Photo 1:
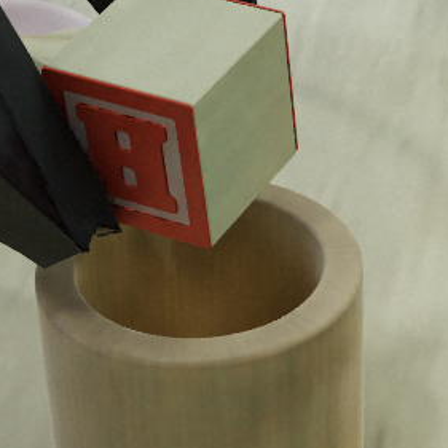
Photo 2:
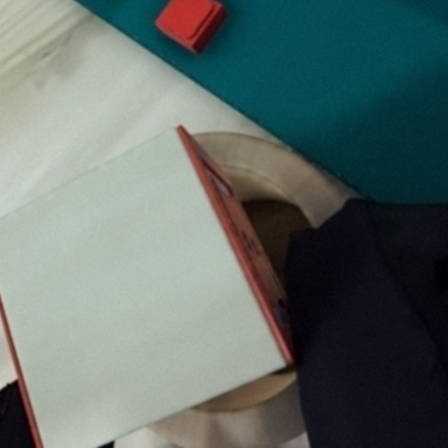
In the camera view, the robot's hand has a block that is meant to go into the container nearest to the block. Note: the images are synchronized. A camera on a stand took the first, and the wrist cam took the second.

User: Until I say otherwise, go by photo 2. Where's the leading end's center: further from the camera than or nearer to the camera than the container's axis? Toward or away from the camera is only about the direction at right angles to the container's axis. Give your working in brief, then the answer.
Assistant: Photo 2: leading end at (179, 292), container at (205, 280)
Photo 1: leading end at (184, 179), container at (199, 261)
Let g be the gap along the axis, d the offset away from photo 2's camera, and s the offset downward in photo 2
s ≈ 2.0 mm
In photo 2 it looks 4.2 mm out along the axis: 0.31 g + 0.95 d - 0.03 s = 4.2
In photo 1 it looks 14.4 mm out along the axis: 0.82 g + 0.3 d + 0.48 s = 14.4
Solving: g = 16.7 mm, d = -1.0 mm
So: nearer
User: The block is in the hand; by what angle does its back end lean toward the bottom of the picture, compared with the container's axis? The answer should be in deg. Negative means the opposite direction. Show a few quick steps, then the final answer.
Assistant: Leading end at (179, 292)
20 mm back along its center line: (139, 289)
If it were straight, that would be at (126, 293)
The difference has a component of 4.0 px toward the top of the picture
At about 8.05 px/mm, that's 4.0 / 8.05 = 0.5 mm
Its back end leans asin(0.5 / 20) = 1° that way, so its leading end points toward the bottom of the picture
So: -1
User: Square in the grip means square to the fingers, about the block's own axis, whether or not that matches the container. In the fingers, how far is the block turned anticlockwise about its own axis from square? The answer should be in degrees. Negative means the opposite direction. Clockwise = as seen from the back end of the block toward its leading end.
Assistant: 0
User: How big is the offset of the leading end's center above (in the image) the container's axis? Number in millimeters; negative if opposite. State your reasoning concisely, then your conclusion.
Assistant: Leading end at (179, 292), container at (205, 280)
Gap along the axis ≈ 16.7 mm
Pushed straight in, it lands at (210, 292)
Its miss has a component of 11.3 px toward the bottom of the picture
Scale that way ≈ 5.57 px/mm
Offset = 11.3 / 5.57 = 2.0 mm
So: -2.0
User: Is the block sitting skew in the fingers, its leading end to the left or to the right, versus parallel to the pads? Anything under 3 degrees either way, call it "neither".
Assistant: neither
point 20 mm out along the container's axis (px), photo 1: (194, 165)
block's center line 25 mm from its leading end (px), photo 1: (166, 58)
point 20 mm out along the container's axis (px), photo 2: (166, 279)
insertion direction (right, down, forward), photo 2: [0.41, 0.25, 0.87]
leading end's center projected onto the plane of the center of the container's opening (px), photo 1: (188, 258)
